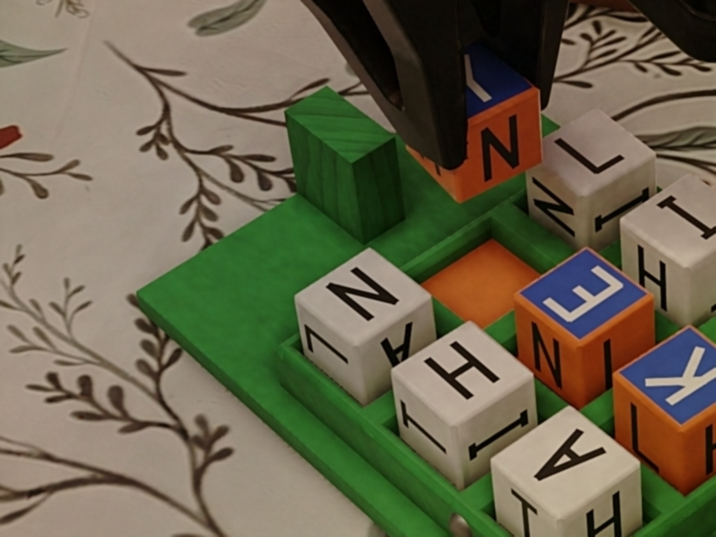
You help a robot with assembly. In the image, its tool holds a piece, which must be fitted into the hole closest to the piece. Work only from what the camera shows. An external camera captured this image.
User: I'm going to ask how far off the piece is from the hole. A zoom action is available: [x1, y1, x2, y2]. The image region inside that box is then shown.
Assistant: [230, 30, 670, 470]
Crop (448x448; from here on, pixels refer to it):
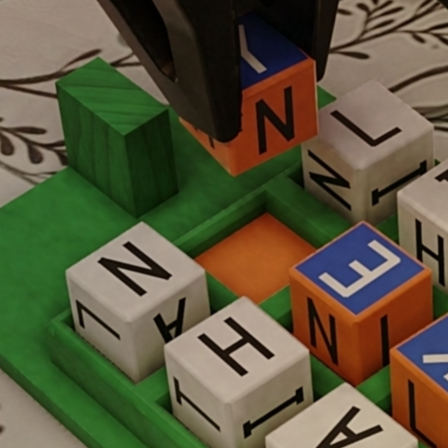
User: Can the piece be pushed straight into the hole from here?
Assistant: Not yet. Roll the piece 7° counterclockwise, as seen from its top. Then push it straight in.
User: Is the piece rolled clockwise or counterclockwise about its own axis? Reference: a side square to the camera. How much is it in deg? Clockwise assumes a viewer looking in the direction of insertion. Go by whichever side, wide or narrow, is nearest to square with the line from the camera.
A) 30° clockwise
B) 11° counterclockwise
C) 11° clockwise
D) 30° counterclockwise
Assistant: D
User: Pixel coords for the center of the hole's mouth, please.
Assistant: [259, 246]
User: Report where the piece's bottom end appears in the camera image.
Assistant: [248, 129]
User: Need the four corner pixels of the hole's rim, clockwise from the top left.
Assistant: [177, 246], [265, 190], [342, 247], [252, 306]
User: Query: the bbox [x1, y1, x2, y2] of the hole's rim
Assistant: [177, 190, 342, 306]
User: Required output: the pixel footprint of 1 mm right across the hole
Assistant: 5.0
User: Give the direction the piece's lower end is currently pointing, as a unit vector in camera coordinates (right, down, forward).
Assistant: [0.09, 0.69, 0.72]
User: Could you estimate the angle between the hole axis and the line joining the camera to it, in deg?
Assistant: 46°
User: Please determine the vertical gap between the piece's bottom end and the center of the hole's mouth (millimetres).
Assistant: 31.8 mm
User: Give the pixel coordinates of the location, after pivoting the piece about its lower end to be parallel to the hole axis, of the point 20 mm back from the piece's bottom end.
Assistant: [241, 49]
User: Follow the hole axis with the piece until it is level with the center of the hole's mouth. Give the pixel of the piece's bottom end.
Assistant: [260, 247]
